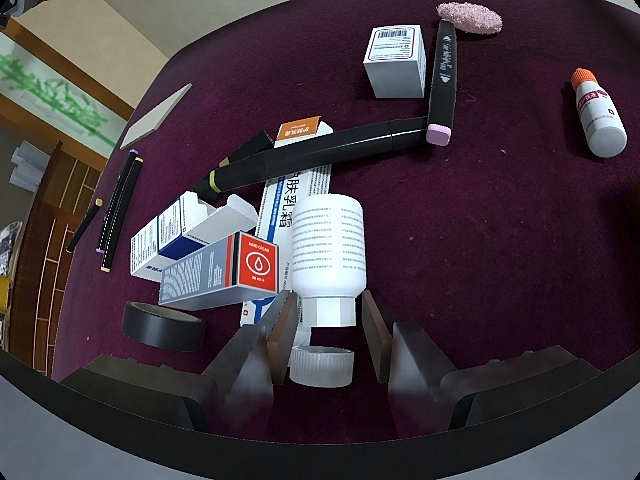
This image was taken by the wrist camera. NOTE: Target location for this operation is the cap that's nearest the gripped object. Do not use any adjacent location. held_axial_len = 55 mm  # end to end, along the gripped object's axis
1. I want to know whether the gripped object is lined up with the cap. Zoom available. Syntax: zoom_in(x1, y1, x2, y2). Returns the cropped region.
zoom_in(240, 150, 490, 400)
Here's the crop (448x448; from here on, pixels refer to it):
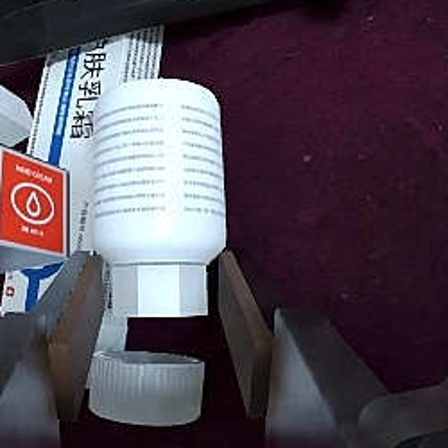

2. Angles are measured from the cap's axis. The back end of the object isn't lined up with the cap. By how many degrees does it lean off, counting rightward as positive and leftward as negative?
-5.1°

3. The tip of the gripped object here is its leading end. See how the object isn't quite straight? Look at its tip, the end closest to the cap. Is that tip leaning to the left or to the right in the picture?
Right

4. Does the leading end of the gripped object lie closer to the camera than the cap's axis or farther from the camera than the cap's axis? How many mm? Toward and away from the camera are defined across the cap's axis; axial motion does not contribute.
Unclear from this view: somewhere between 16 mm closer and 3 mm farther. I'd look again from closer, or from another side.

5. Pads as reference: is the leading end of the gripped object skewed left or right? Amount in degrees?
0.5° left

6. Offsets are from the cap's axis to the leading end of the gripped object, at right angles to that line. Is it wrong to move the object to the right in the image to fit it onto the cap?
Yes

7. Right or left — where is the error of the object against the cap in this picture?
Right

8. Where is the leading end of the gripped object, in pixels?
(160, 315)

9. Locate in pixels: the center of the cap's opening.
(149, 357)

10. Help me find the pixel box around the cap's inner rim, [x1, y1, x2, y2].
[100, 351, 197, 363]

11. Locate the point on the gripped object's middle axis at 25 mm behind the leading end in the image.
(158, 214)

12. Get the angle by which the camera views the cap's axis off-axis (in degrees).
83.9

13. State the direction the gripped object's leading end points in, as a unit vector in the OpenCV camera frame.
[0.01, 0.96, -0.28]

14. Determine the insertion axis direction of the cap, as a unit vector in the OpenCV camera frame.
[-0.08, 0.95, -0.29]

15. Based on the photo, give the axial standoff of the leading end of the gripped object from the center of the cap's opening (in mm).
12

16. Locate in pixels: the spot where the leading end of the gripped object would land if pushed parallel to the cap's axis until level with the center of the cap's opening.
(156, 362)

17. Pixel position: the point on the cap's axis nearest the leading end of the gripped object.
(152, 314)

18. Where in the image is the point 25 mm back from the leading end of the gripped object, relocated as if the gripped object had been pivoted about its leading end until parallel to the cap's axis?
(167, 215)
